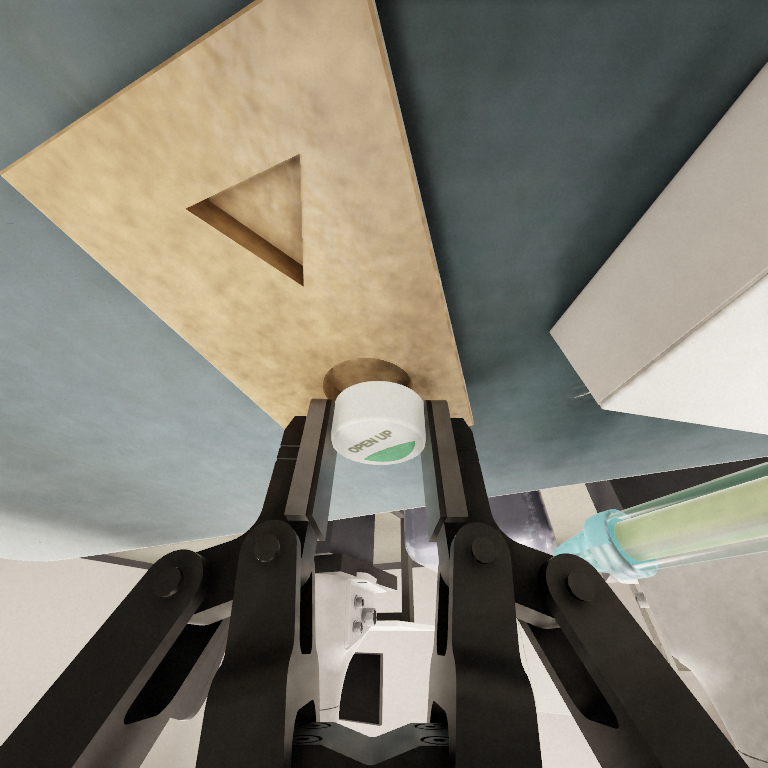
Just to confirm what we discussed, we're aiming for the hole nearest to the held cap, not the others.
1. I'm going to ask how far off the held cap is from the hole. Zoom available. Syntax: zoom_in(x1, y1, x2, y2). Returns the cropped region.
zoom_in(270, 320, 500, 550)
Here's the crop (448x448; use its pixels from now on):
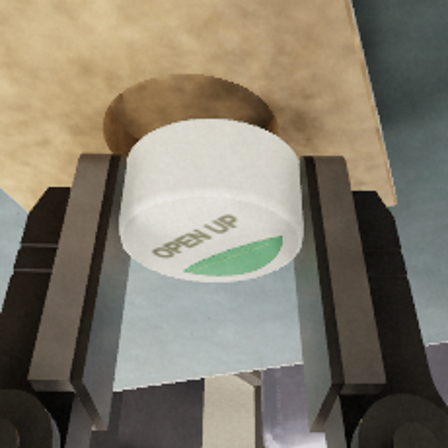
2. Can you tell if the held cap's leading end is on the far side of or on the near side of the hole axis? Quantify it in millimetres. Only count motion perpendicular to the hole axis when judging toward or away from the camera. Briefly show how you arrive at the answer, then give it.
Leading end at [213, 174], hole at [191, 137]
Gap along the axis ≈ 8.8 mm
Pushed straight in, it lands at [214, 135]
Its miss has a component of 2.2 px to the near side
Scale that way ≈ 3.39 px/mm
Offset = 2.2 / 3.39 = 0.6 mm
Final answer: Near side, 0.6 mm
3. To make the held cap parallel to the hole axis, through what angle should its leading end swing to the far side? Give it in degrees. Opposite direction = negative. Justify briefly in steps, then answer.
Leading end at [213, 174]
10 mm back along its center line: [211, 223]
If it were straight, that would be at [211, 222]
The difference has a component of 0.7 px to the far side
At about 3.16 px/mm, that's 0.7 / 3.16 = 0.2 mm
Its back end leans asin(0.2 / 10) = 1° that way, so its leading end points to the near side
Final answer: 1
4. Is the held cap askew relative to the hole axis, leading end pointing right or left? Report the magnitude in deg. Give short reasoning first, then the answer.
Leading end at [213, 174]
10 mm back along its center line: [211, 223]
If it were straight, that would be at [211, 222]
The difference has a component of 0.3 px left
At about 5.99 px/mm, that's 0.3 / 5.99 = 0.1 mm
Its back end leans asin(0.1 / 10) = 1° that way, so its leading end points right
Final answer: Right, 1 deg
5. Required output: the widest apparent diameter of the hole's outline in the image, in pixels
177 px
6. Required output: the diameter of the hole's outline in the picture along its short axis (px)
113 px
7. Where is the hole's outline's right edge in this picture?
[278, 141]
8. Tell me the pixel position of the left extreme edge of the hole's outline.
[102, 132]
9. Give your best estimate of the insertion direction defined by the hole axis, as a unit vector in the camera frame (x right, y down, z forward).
[0.02, -0.76, 0.65]
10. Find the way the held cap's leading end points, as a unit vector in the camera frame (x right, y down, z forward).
[0.02, -0.77, 0.64]
